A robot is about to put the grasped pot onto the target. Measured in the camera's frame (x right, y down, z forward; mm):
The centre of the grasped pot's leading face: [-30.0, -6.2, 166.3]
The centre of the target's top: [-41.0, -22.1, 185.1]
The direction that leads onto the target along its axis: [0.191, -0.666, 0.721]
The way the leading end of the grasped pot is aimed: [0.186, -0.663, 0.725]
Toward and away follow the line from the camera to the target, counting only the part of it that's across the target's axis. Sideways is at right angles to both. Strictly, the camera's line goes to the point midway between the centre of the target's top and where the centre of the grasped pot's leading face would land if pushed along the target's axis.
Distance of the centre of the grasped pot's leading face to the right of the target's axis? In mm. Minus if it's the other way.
13.0
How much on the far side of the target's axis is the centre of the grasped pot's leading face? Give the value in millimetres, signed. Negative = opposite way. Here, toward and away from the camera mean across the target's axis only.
-8.6
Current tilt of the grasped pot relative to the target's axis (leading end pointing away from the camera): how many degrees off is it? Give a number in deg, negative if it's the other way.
0
